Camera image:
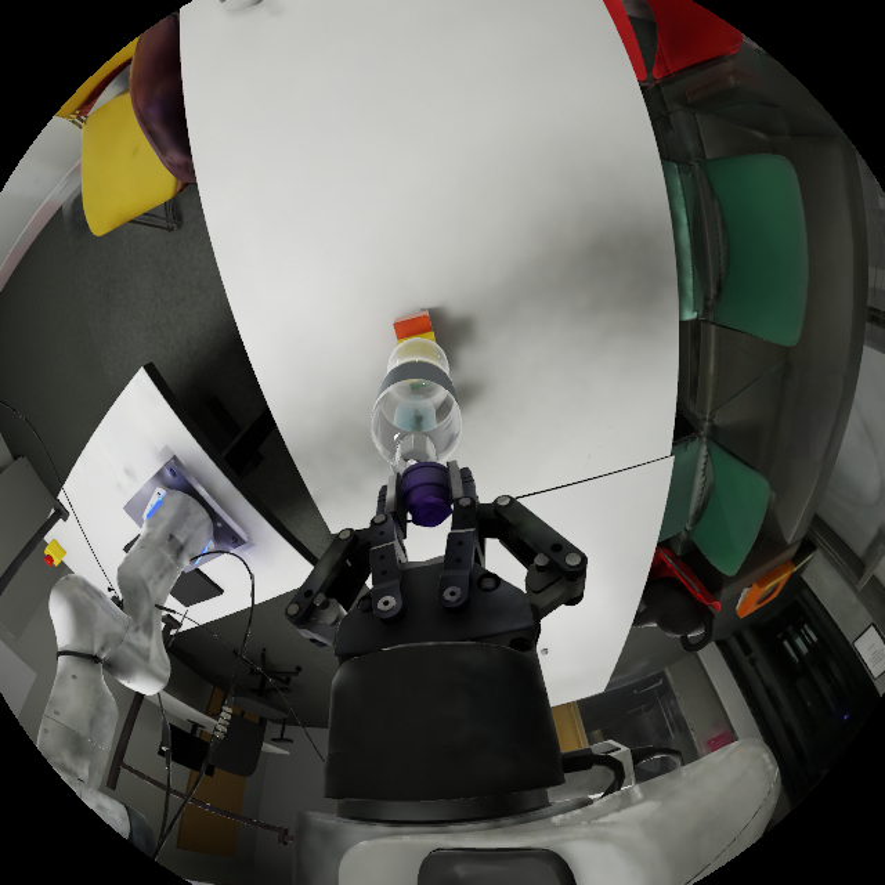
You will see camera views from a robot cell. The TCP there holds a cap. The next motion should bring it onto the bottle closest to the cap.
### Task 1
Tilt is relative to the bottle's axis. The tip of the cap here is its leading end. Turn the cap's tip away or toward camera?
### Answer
away
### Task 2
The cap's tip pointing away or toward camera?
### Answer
toward
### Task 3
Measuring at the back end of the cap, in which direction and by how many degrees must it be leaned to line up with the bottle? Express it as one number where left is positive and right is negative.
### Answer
+3°
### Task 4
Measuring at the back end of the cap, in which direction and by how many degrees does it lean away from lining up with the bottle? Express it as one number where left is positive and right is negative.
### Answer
-3°
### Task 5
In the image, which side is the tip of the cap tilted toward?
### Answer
Left
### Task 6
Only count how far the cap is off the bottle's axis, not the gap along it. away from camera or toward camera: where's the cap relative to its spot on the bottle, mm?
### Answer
away from camera, 1.6 mm
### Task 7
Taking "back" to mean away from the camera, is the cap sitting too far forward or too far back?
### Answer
too far back
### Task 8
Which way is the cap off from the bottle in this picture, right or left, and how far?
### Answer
Right, 6.9 mm
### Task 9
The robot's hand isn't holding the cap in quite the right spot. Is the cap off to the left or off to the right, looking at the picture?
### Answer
It's off to the right.
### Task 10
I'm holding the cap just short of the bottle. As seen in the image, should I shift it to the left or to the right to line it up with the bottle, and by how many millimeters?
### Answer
To the left, 6.9 mm
